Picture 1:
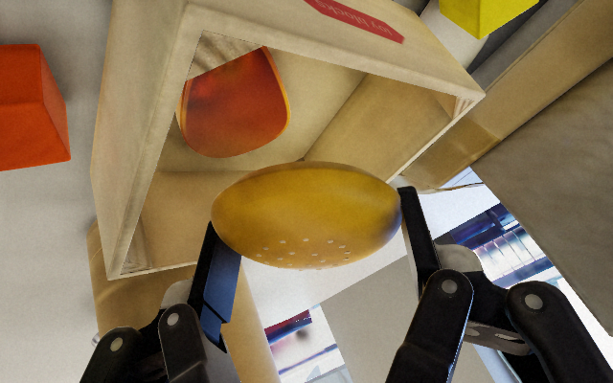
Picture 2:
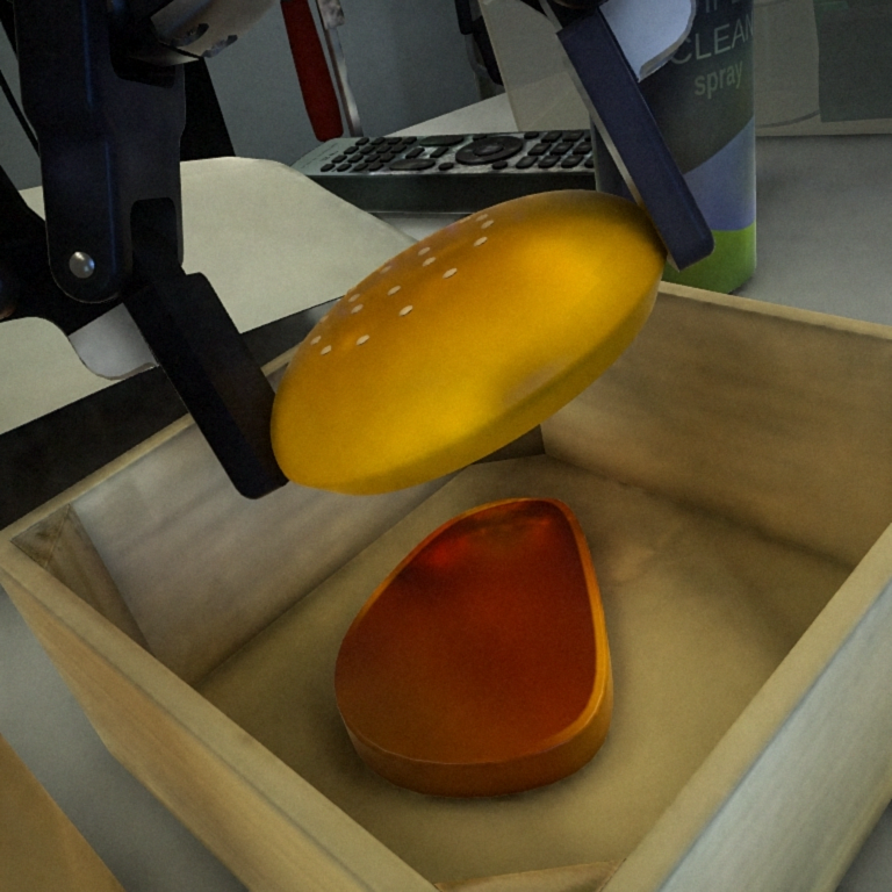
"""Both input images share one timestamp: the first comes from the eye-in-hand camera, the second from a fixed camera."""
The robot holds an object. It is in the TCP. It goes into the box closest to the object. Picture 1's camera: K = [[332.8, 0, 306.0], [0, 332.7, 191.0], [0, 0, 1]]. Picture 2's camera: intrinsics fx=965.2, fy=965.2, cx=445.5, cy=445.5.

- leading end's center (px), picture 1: (306, 208)

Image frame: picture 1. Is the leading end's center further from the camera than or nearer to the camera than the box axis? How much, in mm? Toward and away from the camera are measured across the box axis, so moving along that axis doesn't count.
6.7 mm nearer

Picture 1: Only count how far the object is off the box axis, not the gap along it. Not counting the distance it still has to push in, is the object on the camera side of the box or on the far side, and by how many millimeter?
On the camera side, 6.7 mm.
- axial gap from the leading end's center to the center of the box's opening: 13.7 mm
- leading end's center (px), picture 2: (473, 368)
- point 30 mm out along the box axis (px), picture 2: (453, 301)
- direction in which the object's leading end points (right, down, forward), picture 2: [0.51, 0.77, 0.39]
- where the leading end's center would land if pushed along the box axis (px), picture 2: (487, 434)
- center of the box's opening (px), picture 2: (486, 456)
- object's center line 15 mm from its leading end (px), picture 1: (308, 243)
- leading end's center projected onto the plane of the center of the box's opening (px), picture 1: (293, 181)
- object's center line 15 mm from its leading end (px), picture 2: (427, 294)
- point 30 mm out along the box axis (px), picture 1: (324, 248)
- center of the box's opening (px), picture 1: (296, 188)

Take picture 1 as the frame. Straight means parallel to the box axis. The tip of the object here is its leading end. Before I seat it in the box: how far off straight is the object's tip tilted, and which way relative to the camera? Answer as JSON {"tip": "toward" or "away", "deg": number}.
{"tip": "away", "deg": 7.7}

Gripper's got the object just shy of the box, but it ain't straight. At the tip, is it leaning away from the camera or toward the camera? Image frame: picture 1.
Away

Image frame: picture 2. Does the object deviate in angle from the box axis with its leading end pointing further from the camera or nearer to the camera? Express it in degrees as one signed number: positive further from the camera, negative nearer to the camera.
-9.6

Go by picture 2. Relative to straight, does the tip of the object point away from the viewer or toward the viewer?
toward
